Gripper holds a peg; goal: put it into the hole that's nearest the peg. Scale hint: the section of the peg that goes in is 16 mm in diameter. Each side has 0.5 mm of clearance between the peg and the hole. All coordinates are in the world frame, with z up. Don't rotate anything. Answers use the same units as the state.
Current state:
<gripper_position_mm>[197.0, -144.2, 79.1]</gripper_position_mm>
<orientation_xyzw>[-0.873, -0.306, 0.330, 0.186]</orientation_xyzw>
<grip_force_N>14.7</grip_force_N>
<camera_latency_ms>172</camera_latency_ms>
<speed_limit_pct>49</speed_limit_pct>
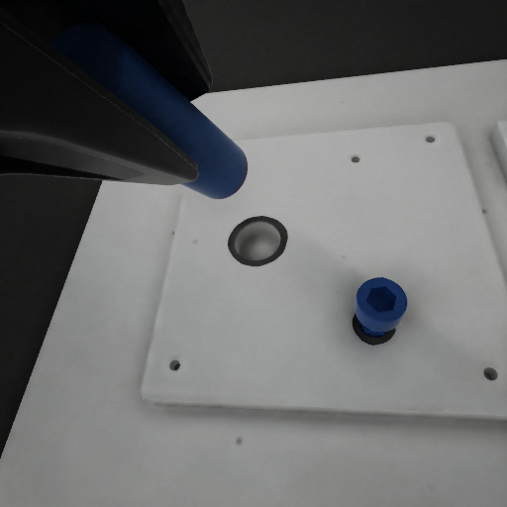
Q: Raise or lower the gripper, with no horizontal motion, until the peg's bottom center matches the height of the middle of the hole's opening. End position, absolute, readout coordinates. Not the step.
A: [197.0, -144.2, 39.8]
